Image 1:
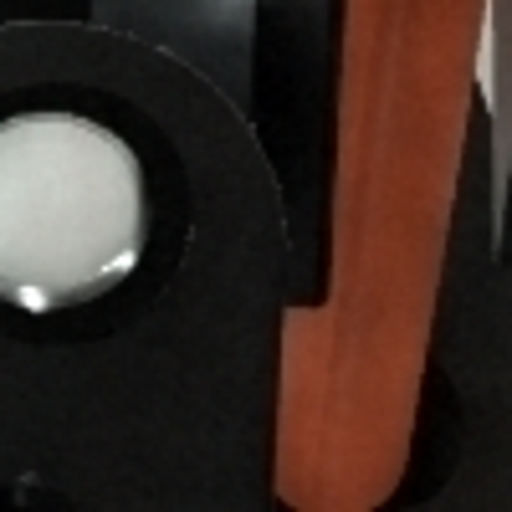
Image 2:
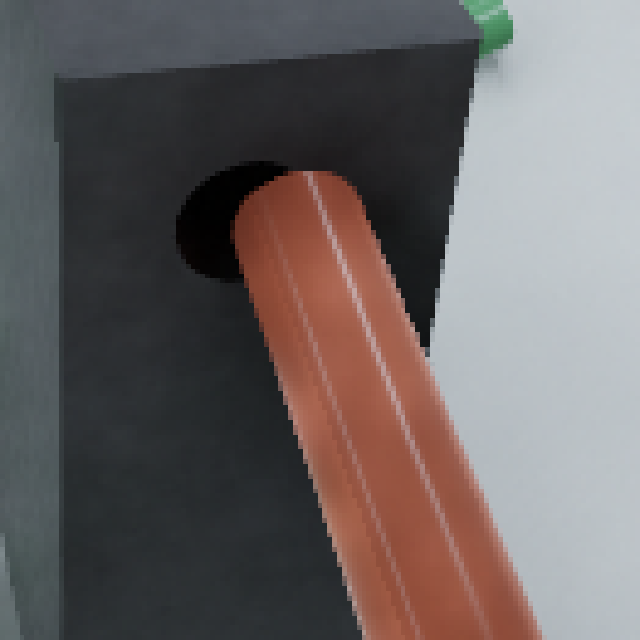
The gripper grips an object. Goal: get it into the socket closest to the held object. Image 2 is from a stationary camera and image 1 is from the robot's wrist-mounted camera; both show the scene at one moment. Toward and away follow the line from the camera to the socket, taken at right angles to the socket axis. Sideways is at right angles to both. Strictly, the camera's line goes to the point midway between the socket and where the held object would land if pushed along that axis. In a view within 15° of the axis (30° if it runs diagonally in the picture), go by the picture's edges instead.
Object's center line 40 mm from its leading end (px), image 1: (381, 62)
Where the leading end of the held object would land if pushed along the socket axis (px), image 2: (292, 214)
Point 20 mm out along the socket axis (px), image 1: (415, 295)
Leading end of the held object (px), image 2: (296, 222)

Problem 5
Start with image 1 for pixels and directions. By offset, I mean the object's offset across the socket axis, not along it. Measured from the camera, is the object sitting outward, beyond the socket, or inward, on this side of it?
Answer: Inward

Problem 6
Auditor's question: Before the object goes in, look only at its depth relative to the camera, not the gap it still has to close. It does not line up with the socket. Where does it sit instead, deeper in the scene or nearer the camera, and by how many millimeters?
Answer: Nearer the camera, 1.7 mm

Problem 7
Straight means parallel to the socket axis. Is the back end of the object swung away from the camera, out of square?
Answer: Yes
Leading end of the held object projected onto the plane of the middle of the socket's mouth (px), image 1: (330, 447)
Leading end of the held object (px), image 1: (332, 443)
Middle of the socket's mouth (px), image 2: (246, 223)
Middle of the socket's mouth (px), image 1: (380, 425)
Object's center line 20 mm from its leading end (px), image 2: (396, 484)

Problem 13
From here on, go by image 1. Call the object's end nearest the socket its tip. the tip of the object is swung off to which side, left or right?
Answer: right

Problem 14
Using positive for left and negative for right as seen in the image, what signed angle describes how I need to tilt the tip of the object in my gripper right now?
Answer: 2°
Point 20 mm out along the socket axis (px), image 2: (350, 454)
